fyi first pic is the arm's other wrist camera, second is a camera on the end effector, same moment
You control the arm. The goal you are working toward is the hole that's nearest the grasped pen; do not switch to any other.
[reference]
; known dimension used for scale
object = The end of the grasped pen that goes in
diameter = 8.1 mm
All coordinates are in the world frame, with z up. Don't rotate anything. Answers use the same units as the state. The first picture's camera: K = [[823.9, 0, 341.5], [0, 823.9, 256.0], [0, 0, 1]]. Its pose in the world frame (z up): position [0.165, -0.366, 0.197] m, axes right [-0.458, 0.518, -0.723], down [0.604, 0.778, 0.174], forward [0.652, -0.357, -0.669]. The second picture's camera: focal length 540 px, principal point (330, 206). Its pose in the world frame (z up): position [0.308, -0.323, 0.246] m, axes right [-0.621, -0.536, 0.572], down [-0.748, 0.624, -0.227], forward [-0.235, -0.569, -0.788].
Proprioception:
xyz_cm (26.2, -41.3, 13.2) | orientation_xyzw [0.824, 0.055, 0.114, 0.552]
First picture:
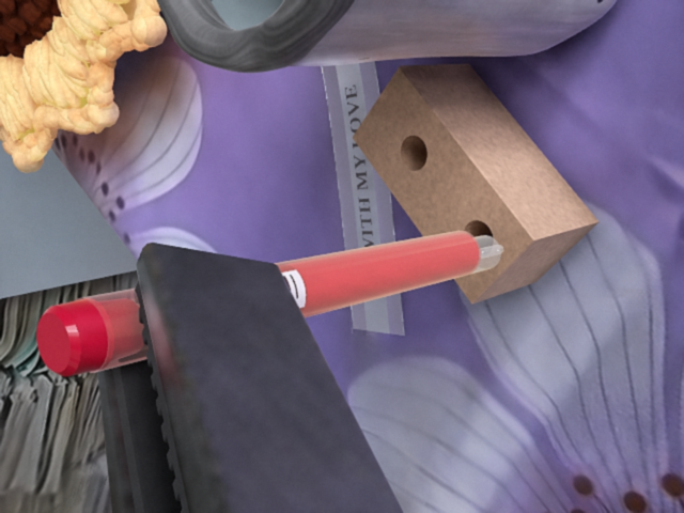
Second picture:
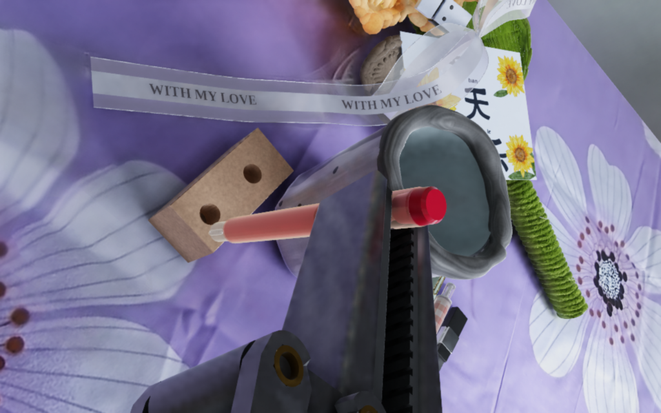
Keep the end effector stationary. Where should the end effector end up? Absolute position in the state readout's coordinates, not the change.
(26.2, -41.3, 13.2)
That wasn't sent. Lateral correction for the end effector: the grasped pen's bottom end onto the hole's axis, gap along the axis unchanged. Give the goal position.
(26.8, -42.0, 13.2)
